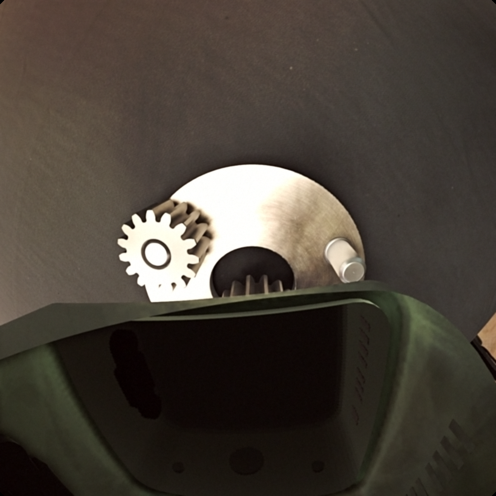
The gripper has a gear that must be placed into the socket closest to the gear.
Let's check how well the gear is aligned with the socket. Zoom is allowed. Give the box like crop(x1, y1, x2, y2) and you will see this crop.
crop(150, 180, 330, 360)
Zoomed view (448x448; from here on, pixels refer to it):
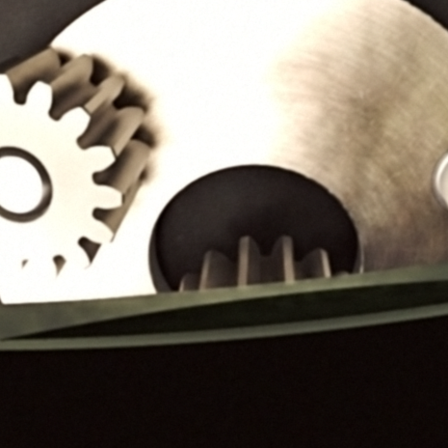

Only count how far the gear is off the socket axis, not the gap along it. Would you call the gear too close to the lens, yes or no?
No

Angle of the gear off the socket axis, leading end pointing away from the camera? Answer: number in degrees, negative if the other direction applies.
0

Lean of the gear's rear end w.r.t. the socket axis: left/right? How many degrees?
right, 1 degree
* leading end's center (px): (266, 314)
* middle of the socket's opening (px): (254, 265)
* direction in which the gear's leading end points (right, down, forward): [0.03, -0.37, 0.93]
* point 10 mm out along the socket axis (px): (253, 288)
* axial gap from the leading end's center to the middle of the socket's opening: 7.8 mm
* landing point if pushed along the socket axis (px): (267, 296)
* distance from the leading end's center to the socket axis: 9.1 mm
